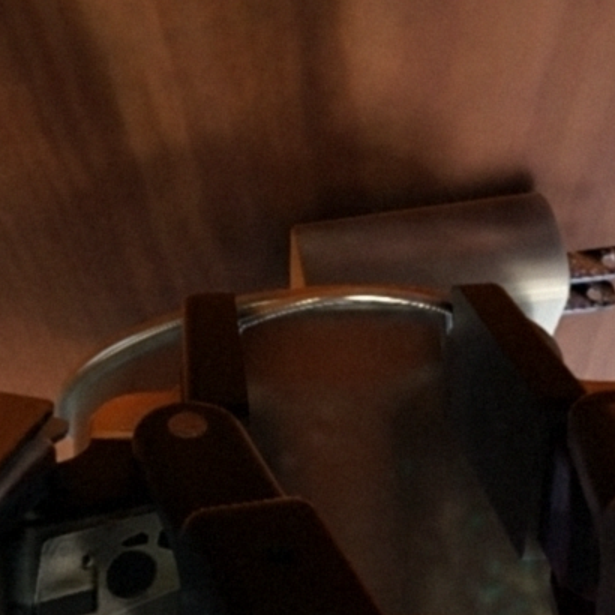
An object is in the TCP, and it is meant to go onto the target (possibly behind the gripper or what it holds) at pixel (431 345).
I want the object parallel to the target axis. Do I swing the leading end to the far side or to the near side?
far side
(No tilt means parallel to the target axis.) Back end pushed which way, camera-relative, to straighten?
Toward the camera.
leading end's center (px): [301, 397]
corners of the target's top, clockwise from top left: [308, 325], [574, 291], [542, 364], [306, 393]
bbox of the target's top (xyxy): [306, 291, 574, 393]
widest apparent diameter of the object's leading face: 508 px
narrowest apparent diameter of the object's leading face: 189 px
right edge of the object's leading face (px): [568, 364]
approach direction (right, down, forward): [-0.06, -0.84, 0.53]
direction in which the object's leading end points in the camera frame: [-0.02, -0.88, 0.48]
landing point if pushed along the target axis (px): [296, 369]
